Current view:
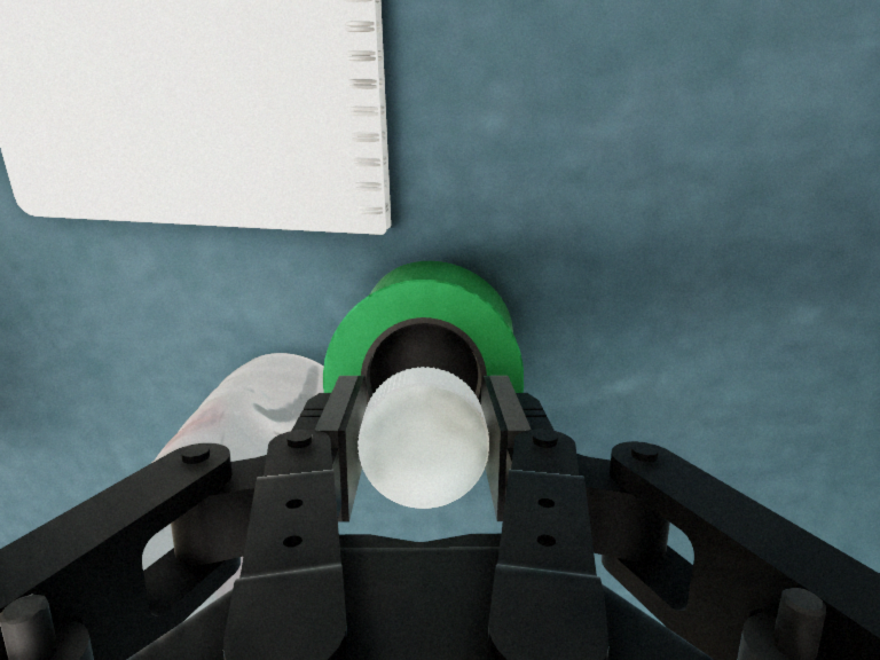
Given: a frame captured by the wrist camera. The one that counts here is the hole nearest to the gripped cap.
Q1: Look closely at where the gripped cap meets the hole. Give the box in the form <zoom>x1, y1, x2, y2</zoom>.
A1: <zoom>260, 250, 590, 580</zoom>
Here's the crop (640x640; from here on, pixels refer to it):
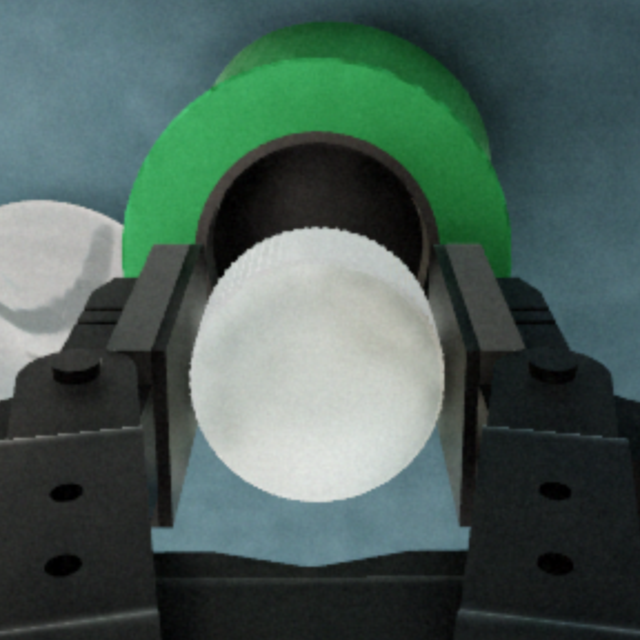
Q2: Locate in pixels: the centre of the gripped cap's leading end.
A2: [318, 340]
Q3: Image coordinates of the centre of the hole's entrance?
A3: [317, 253]
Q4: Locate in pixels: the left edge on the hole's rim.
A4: [205, 254]
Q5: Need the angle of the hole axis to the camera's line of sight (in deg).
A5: 9.1°
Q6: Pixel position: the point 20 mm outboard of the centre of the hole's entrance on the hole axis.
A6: [316, 276]
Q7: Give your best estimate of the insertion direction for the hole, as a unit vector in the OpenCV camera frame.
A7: [-0.02, -0.07, 1.00]
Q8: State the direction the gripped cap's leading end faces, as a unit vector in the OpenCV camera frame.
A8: [-0.02, -0.15, 0.99]
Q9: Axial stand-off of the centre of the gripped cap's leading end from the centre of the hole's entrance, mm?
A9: Unclear when looking along the axis: about 10 to 28 mm. A look from the side would settle it.
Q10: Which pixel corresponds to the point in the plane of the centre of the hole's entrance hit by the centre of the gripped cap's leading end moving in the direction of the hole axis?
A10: [318, 313]
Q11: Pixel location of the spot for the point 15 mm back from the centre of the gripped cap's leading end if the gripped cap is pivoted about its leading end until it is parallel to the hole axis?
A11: [317, 368]
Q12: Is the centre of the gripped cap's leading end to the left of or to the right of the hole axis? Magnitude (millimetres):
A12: 0 mm
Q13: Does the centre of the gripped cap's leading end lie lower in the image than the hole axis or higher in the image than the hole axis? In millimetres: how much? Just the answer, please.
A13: lower, 9 mm
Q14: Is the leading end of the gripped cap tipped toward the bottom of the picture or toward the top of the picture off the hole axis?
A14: up
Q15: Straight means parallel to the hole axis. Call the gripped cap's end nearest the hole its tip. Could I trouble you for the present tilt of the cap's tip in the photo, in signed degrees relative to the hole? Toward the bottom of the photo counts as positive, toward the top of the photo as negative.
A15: -4.7°
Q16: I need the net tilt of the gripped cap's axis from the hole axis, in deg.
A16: 4.7°
